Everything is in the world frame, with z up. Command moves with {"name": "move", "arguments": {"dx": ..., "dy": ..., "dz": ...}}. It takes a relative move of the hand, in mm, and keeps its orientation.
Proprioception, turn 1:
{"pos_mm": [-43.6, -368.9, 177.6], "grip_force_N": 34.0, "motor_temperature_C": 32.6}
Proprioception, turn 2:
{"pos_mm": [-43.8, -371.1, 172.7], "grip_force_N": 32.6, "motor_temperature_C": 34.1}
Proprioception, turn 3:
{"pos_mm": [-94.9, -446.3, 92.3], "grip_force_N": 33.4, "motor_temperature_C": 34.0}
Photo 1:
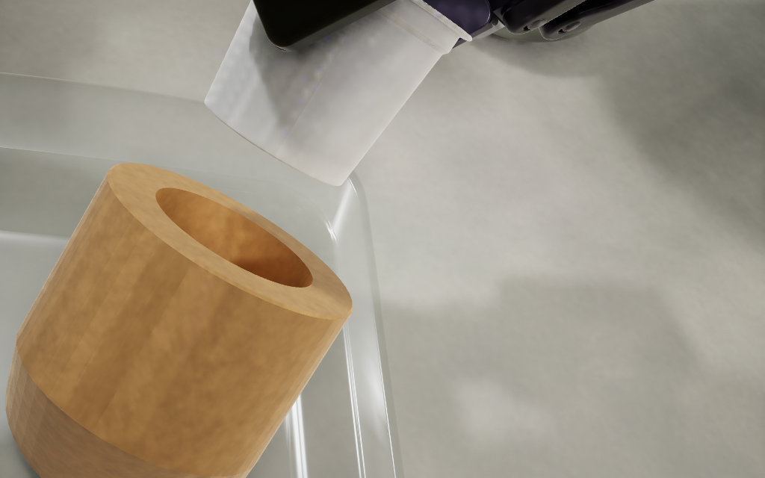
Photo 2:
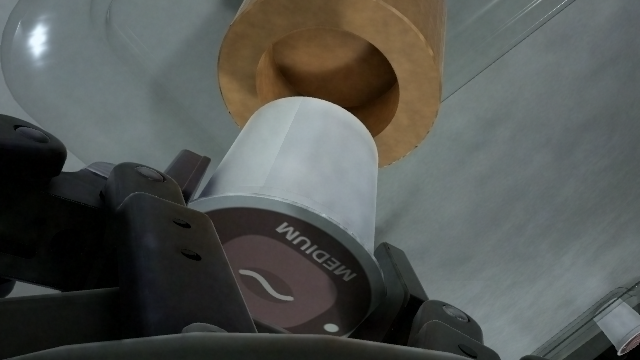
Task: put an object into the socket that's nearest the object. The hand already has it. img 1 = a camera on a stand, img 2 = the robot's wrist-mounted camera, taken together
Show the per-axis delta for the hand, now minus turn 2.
[-51.1, -75.2, -80.4]
